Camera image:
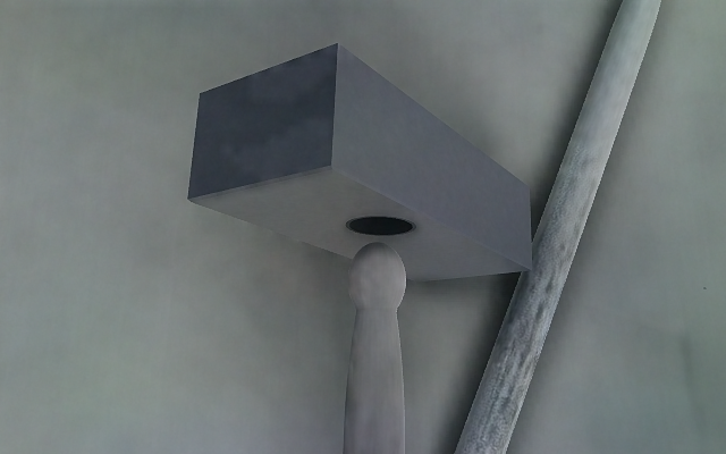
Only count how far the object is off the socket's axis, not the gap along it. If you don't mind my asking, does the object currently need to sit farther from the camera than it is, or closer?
closer
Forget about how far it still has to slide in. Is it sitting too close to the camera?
No
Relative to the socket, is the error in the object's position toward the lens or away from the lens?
Away from the lens
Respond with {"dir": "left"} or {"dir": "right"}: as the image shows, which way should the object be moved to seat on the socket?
{"dir": "right"}
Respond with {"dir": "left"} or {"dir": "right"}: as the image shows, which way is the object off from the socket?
{"dir": "left"}
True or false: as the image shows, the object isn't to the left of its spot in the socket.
False
